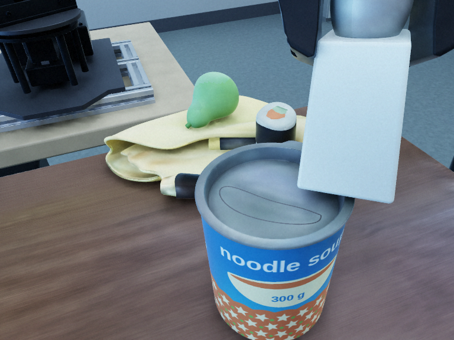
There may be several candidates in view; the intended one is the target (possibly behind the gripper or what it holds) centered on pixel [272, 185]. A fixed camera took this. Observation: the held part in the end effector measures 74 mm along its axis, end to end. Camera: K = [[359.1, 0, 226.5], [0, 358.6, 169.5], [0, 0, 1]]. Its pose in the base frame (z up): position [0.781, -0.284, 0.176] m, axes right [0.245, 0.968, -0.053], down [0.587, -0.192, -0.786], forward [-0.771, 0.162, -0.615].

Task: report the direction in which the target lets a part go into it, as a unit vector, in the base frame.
[0.00, 0.00, -1.00]

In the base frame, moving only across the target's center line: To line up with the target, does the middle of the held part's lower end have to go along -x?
yes

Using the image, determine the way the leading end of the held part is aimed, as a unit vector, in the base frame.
[0.16, -0.04, -0.99]

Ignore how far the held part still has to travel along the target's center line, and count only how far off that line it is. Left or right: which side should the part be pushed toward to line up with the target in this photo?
left

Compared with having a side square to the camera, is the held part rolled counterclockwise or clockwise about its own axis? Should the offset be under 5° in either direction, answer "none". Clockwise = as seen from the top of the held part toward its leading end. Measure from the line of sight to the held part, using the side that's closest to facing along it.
none

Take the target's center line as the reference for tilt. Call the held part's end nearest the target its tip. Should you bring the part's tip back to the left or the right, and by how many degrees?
The left, 2°

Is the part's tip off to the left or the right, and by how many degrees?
The right, 2°

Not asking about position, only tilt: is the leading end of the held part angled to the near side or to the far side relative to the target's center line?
near side

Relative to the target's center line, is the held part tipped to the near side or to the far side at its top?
far side

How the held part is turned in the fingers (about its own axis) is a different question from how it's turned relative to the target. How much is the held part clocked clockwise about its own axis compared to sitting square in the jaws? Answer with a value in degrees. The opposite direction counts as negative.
10
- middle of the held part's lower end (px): (348, 174)
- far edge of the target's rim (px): (282, 147)
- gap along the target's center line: 4.4 mm
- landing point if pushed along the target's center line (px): (346, 182)
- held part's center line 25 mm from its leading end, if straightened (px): (359, 122)
